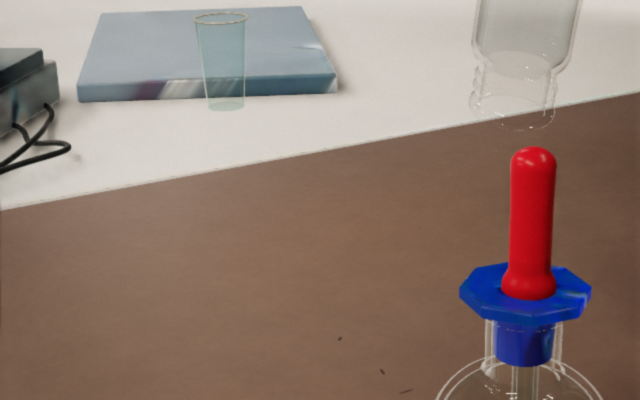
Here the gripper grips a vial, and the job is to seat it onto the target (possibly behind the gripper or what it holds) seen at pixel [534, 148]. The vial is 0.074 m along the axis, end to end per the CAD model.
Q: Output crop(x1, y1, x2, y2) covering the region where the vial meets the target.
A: crop(350, 0, 560, 210)
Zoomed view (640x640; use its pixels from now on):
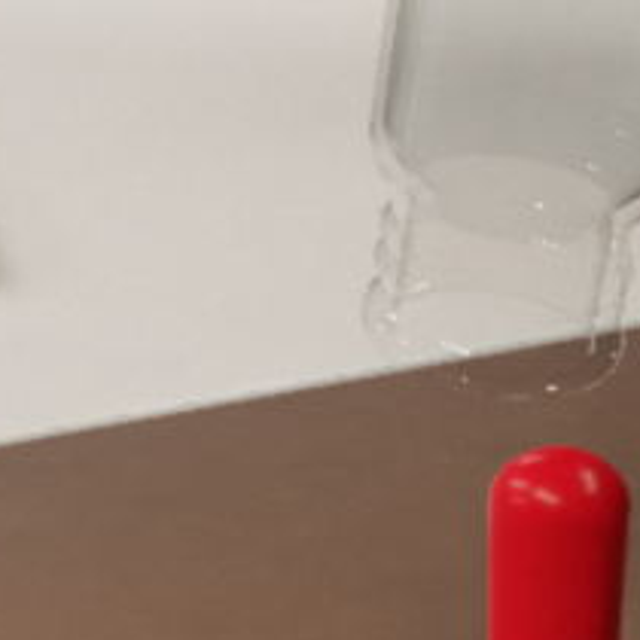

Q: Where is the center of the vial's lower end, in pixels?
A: (489, 341)

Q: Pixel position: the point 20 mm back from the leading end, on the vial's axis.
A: (524, 135)

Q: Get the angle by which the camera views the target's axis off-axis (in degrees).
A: 72.0

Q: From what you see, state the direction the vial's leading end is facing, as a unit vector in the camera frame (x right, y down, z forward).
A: [-0.07, 0.85, 0.53]

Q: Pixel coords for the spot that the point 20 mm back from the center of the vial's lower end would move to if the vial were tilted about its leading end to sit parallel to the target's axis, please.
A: (495, 120)

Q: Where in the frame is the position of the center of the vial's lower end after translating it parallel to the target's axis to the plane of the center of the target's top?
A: (485, 459)

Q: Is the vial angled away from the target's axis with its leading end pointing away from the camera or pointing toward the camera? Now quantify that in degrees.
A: 10.1° away

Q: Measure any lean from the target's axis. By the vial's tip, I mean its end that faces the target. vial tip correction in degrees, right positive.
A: 7.3

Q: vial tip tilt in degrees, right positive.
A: -7.3

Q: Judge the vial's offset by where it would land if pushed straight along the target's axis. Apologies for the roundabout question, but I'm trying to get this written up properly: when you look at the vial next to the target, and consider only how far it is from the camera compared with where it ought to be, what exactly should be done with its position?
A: Move it farther from the camera

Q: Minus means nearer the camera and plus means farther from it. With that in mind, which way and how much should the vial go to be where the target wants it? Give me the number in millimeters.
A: +2.8 mm
